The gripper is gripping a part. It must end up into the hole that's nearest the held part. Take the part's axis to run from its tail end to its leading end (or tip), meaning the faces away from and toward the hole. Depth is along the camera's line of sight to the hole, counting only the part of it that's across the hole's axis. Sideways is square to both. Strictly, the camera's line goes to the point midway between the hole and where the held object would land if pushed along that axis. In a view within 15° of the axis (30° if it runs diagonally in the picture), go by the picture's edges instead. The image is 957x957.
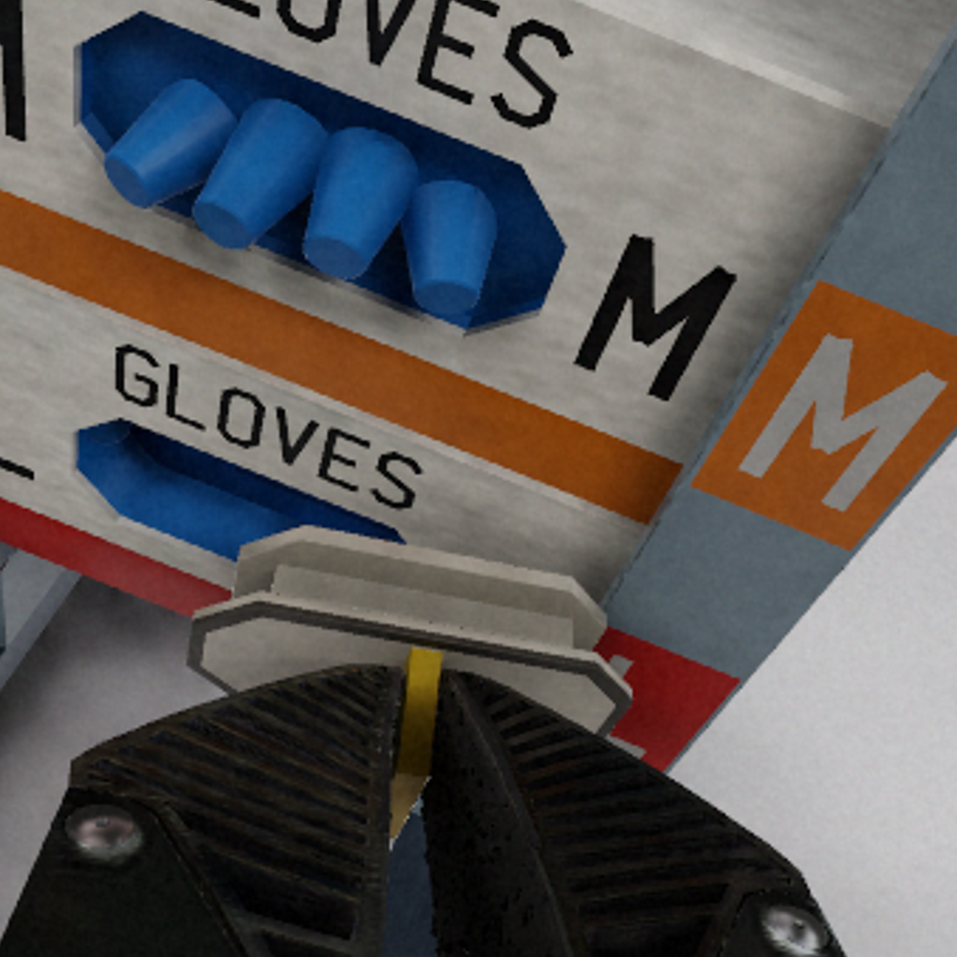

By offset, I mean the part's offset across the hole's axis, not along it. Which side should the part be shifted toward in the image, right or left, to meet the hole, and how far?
Left, 27 mm
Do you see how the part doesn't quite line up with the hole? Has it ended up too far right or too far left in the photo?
It's ended up too far right.
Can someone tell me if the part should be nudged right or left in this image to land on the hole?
It should be nudged left.
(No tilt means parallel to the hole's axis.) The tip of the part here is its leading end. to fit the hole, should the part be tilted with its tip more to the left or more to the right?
right
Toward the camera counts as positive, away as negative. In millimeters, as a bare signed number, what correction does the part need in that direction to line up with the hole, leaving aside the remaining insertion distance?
-18
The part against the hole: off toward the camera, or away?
toward the camera
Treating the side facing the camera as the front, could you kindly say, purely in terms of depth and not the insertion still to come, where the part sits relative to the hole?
In front of it
